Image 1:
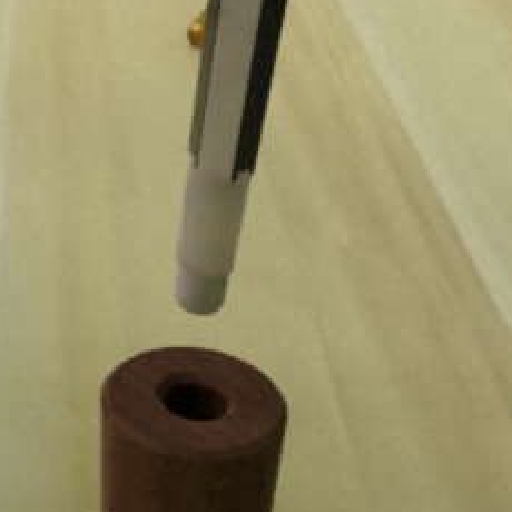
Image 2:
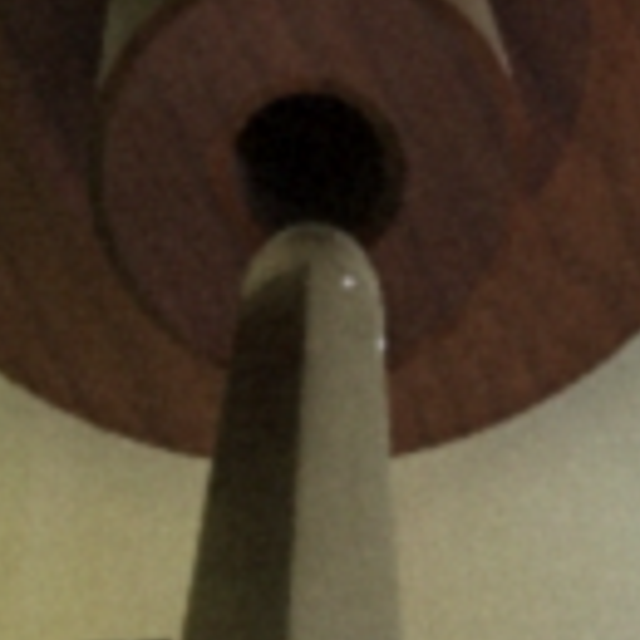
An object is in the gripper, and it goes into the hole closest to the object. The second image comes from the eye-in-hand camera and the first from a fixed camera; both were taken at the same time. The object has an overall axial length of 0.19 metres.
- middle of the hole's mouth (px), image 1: [196, 395]
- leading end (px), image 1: [198, 302]
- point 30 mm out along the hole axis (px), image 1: [214, 183]
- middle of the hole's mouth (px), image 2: [308, 173]
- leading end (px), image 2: [311, 281]
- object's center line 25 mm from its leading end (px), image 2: [308, 357]
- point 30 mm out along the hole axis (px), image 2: [319, 323]
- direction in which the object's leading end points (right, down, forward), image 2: [0.04, 0.06, 1.00]
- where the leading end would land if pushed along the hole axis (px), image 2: [307, 220]
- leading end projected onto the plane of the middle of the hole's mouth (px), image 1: [191, 383]
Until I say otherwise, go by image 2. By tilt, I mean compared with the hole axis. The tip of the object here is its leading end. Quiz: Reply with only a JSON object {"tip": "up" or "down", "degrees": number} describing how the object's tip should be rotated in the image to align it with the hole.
{"tip": "up", "degrees": 7.7}
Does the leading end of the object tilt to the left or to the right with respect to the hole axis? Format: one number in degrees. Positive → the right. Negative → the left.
1.6
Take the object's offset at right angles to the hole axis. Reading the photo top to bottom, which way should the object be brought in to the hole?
Toward the top
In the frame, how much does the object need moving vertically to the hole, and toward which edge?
2.8 mm, toward the top edge
